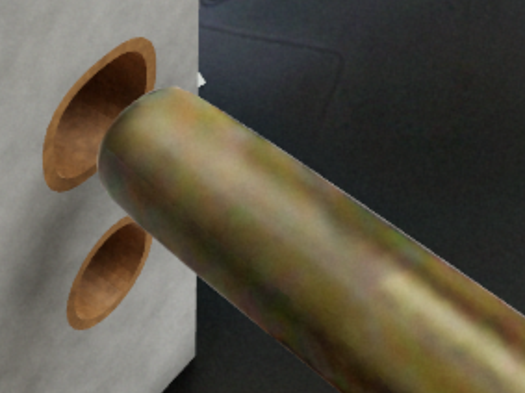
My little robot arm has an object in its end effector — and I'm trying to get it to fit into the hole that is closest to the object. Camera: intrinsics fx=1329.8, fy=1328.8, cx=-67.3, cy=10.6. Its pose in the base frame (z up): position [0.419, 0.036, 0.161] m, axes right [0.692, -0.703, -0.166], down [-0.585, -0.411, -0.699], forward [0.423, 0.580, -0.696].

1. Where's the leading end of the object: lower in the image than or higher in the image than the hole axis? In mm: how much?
0.2 mm higher
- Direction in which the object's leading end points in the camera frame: [-0.65, -0.50, 0.57]
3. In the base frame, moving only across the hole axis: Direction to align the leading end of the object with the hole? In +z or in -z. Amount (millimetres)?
1.7 mm -z
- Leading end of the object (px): (128, 128)
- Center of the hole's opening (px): (101, 115)
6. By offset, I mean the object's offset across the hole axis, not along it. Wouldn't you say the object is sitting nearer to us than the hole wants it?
Yes
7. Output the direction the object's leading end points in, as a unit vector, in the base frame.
[0.09, 0.99, 0.06]
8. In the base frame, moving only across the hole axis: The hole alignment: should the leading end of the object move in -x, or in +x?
+x
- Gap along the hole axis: 4.1 mm
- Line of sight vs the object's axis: 65°
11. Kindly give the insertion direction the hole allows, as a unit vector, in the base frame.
[0.00, 1.00, 0.00]
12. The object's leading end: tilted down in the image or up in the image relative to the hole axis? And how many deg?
6° up
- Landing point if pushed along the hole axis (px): (94, 108)
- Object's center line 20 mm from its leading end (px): (303, 260)
